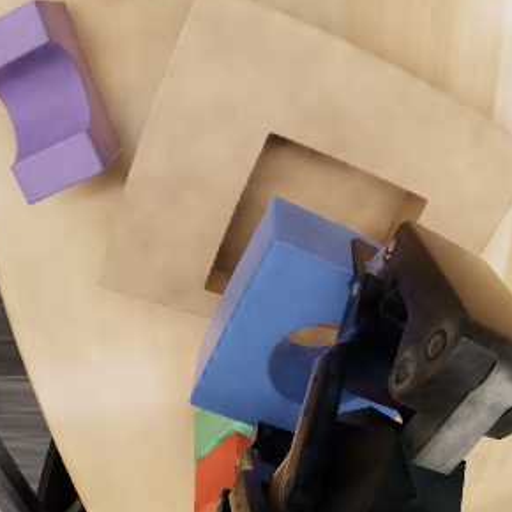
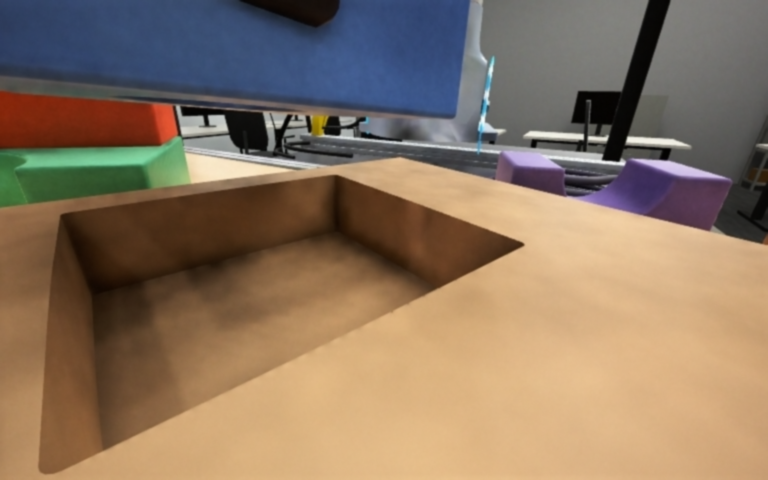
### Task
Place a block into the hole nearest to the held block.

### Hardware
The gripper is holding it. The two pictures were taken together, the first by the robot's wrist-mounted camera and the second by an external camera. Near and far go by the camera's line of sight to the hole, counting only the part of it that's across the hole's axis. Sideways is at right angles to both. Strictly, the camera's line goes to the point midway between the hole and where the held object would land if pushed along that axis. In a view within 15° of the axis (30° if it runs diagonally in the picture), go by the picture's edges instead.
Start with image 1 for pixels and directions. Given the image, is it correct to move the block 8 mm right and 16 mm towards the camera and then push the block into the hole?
No. Swing the block's rear end 5.8 degrees right, pivoting on its leading end. Roll it 2.5 degrees counterclockwise, as seen from its rear end. Then make that move, and guide it straight in.
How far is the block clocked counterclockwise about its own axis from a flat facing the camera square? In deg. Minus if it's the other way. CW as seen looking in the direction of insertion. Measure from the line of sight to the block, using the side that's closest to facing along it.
-33.6
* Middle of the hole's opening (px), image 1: (315, 244)
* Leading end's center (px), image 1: (317, 309)
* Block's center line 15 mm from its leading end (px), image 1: (319, 331)
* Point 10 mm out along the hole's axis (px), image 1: (319, 254)
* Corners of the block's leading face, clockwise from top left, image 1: (273, 193), (442, 273), (350, 398), (198, 344)
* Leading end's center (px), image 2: (218, 105)
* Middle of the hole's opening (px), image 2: (282, 228)
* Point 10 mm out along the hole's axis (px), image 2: (278, 184)
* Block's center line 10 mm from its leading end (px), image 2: (213, 55)
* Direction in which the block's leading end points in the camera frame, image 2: [-0.06, 0.95, 0.32]
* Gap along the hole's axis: 25 mm
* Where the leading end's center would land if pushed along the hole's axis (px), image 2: (234, 210)
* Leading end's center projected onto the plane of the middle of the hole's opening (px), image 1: (308, 280)
